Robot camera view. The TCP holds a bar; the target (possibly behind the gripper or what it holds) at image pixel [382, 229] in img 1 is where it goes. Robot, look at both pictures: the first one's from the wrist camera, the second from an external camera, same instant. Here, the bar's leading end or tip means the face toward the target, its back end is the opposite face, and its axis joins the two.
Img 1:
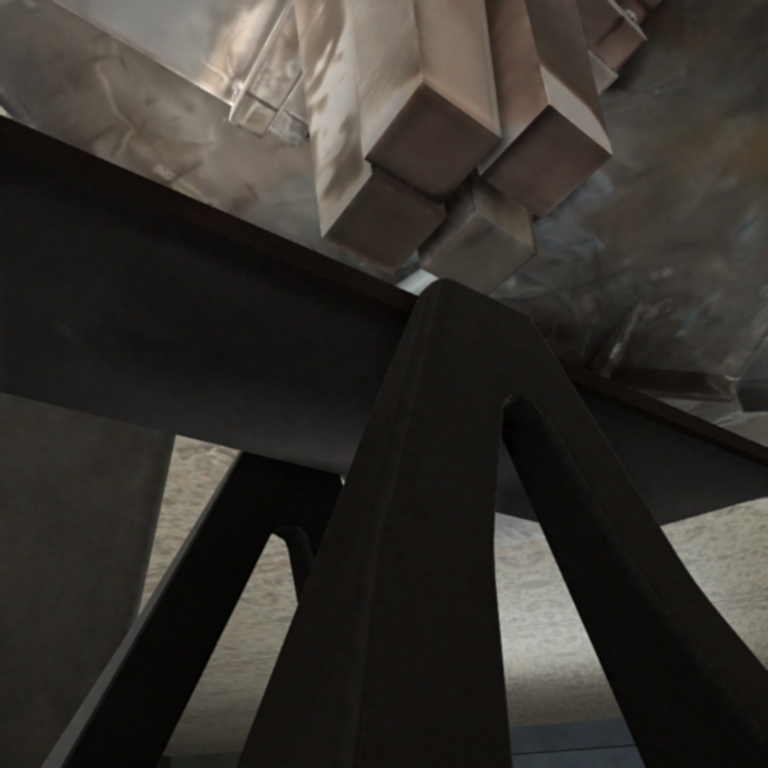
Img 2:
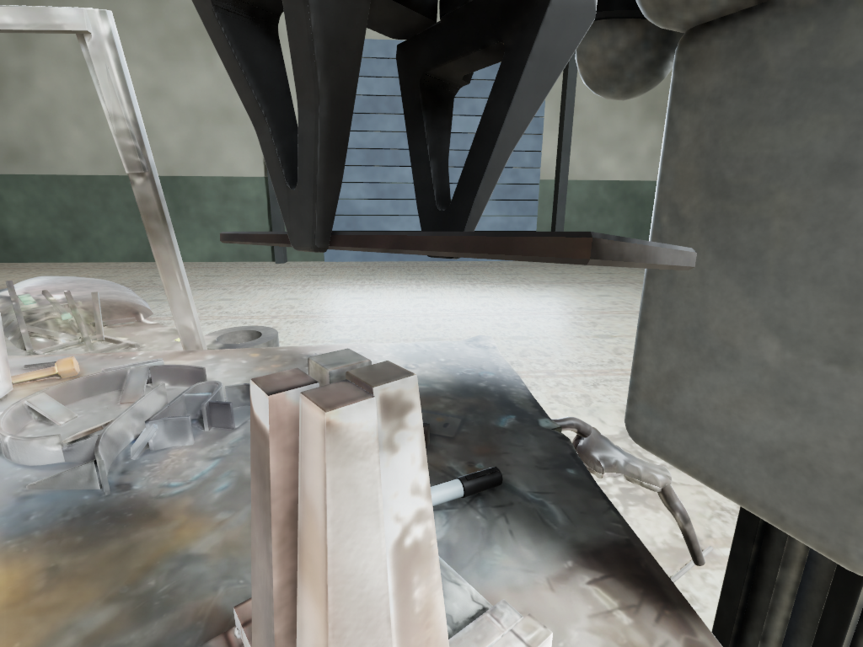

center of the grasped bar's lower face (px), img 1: [376, 392]
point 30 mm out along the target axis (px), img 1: [387, 357]
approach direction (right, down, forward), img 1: [-0.03, -0.79, 0.61]
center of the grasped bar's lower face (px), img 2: [382, 252]
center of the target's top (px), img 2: [381, 372]
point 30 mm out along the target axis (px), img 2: [378, 277]
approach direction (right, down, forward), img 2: [-0.01, 0.96, 0.27]
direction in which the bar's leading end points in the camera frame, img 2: [-0.06, 0.99, 0.15]
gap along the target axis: 37.8 mm
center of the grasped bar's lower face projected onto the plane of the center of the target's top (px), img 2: [384, 374]
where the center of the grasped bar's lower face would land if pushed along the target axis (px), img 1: [372, 222]
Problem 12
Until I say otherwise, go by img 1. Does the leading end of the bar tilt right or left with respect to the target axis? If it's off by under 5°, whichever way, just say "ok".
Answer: ok
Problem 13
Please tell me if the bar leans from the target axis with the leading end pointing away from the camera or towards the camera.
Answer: towards
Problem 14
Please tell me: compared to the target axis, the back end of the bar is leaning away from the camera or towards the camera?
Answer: away
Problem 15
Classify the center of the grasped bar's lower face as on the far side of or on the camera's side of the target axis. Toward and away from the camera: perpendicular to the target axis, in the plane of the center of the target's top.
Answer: camera's side
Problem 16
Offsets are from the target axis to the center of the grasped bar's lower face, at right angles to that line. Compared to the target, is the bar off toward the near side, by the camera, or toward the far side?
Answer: Toward the near side, 1.7 mm.
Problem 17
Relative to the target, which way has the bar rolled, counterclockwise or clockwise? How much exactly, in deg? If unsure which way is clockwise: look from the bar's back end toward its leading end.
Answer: 1° counterclockwise
